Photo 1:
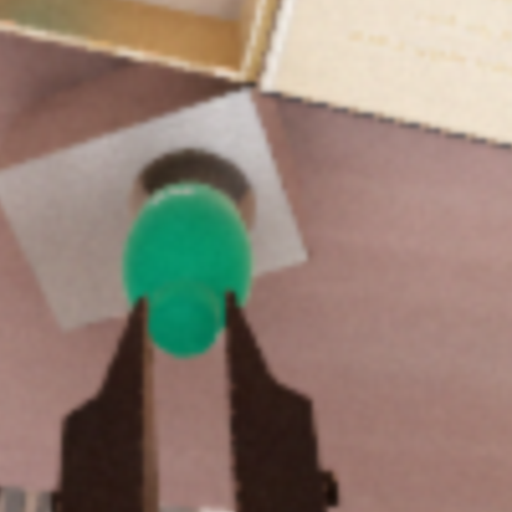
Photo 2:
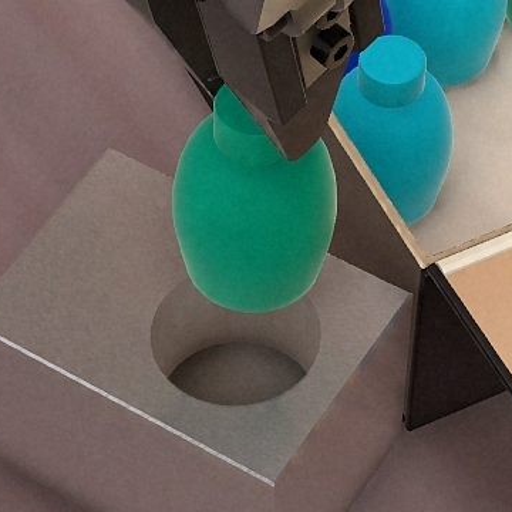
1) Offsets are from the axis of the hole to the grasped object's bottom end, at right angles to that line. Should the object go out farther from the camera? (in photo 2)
No
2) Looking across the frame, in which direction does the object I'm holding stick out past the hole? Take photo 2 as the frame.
To the right.
